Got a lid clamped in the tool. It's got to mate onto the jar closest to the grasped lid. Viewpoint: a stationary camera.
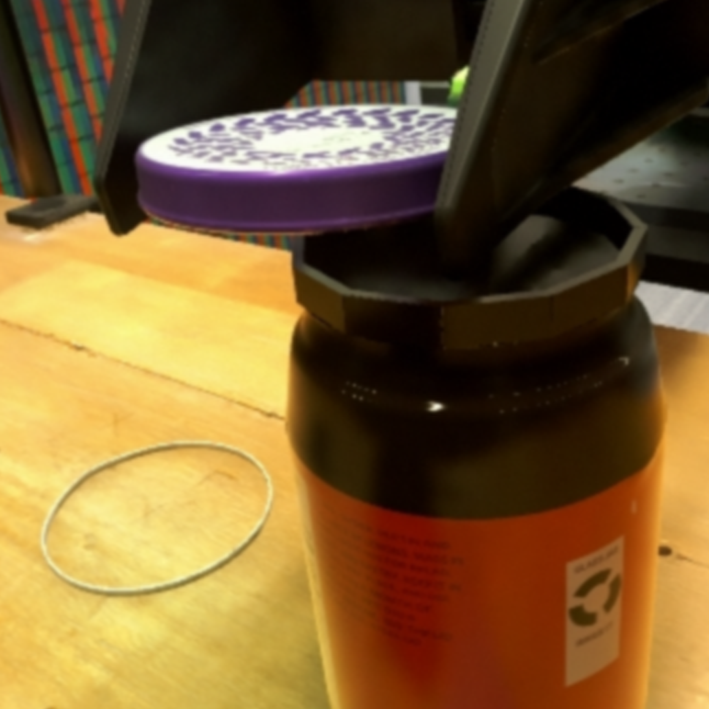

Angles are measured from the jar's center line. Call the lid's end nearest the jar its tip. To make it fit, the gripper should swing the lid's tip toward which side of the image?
Right
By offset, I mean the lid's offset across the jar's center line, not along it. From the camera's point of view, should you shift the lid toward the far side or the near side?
The near side
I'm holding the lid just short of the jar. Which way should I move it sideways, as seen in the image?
Right.
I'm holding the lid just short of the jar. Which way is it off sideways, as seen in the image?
Left.
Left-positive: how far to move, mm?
-24.1 mm
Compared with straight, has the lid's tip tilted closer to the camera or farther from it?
Closer to the camera.
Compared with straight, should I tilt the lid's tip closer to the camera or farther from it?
Farther from the camera.
